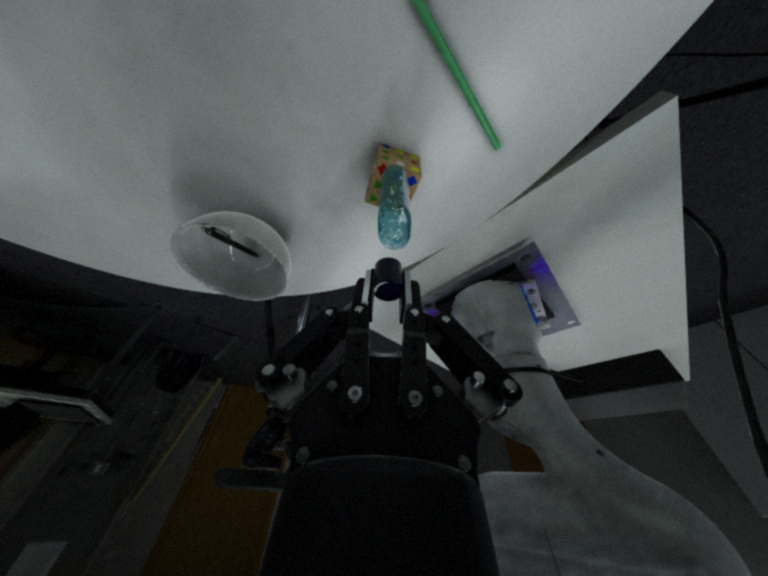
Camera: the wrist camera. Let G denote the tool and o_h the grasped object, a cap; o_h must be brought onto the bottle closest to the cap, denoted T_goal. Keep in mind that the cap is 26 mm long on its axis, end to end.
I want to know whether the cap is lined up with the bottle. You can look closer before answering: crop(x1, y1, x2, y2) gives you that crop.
crop(330, 190, 450, 310)
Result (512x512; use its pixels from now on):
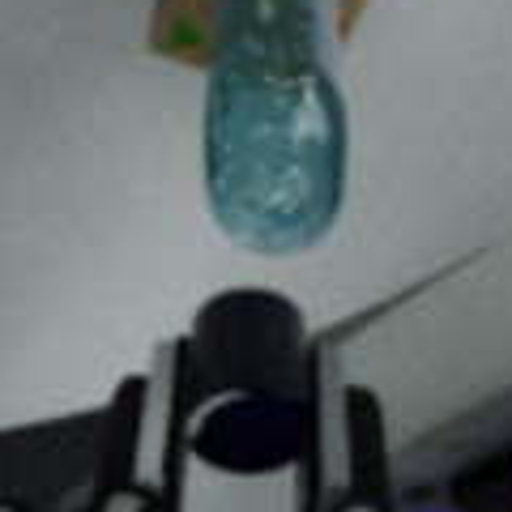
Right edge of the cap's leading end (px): [307, 331]
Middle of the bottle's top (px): [271, 175]
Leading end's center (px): [248, 331]
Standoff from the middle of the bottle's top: 39.3 mm
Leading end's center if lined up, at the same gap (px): [271, 301]
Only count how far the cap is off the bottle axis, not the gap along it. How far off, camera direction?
7.8 mm too far from the camera.
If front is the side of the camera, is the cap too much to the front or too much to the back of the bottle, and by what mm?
Too much to the back, 7.8 mm.
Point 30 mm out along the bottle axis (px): [271, 268]
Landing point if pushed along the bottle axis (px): [252, 205]
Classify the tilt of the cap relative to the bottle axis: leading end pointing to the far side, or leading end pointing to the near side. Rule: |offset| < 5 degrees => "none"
none
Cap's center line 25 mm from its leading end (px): [249, 428]
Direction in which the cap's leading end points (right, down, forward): [0.01, -0.74, 0.68]
